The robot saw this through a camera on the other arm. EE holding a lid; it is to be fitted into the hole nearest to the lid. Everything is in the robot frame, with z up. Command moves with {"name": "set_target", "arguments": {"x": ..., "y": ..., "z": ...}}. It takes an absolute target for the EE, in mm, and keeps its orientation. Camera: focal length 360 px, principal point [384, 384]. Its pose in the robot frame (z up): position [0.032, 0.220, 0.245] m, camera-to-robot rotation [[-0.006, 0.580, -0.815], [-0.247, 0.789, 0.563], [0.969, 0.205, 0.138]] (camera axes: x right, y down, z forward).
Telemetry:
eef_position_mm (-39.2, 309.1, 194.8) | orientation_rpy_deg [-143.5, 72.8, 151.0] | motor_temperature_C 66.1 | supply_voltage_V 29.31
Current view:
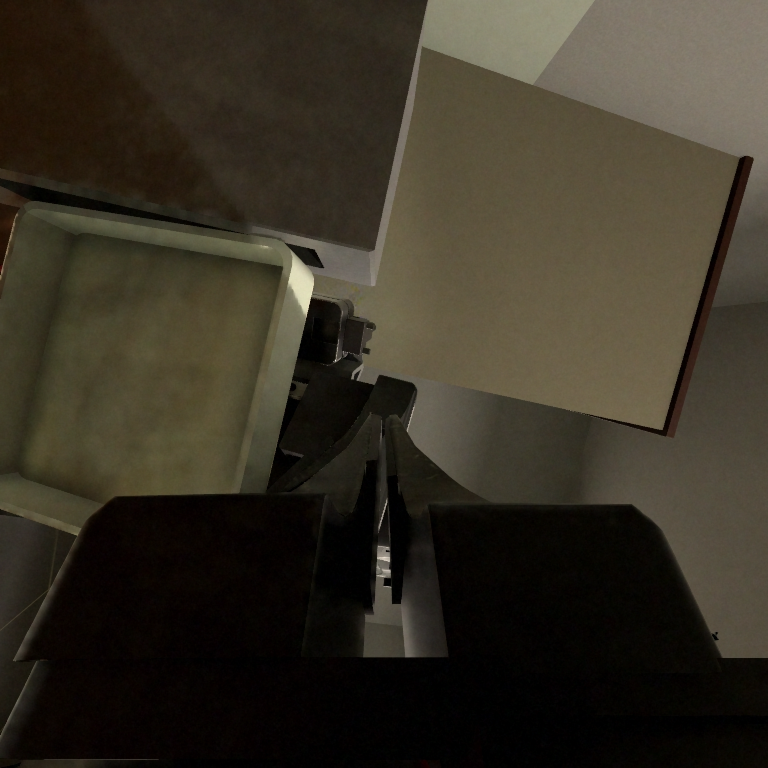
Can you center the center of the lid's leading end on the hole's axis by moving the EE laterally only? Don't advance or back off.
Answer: {"name": "set_target", "arguments": {"x": -37.9, "y": 308.3, "z": 194.1}}

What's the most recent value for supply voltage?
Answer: 29.31 V

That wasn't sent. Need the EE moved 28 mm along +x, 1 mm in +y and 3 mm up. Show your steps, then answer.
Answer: Now at (-39.2, 309.1, 194.8)
Move by (28.0, 1.0, 3.0)
x: -39.2 + 28.0 = -11.2
y: 309.1 + 1.0 = 310.1
z: 194.8 + 3.0 = 197.8
=> {"name": "set_target", "arguments": {"x": -11.2, "y": 310.1, "z": 197.8}}
